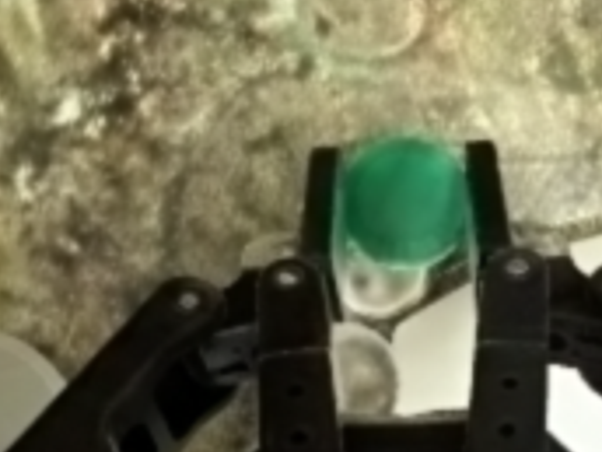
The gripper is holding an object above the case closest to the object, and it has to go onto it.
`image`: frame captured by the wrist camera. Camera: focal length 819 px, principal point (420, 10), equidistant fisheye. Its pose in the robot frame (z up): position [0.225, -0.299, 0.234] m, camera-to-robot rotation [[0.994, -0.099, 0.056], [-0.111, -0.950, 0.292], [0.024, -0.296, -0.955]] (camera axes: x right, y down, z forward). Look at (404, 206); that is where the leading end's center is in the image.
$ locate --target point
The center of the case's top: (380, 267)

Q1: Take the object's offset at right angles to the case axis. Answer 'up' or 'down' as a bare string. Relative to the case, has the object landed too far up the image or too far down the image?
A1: up
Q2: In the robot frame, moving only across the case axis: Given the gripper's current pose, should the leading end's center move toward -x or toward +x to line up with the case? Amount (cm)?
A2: -x, 0.8 cm
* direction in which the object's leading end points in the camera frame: [-0.01, 0.43, 0.90]
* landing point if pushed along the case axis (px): (404, 210)
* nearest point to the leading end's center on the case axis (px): (378, 268)
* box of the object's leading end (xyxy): [338, 143, 470, 271]
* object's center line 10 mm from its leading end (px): (404, 197)
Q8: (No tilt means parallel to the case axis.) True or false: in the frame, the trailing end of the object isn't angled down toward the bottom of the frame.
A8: True
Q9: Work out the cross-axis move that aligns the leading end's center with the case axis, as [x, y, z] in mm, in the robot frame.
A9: [-8.0, -14.4, 0.0]
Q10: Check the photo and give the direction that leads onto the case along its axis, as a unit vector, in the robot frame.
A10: [0.00, 0.00, -1.00]
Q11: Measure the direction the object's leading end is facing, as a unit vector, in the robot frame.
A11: [-0.01, -0.14, -0.99]
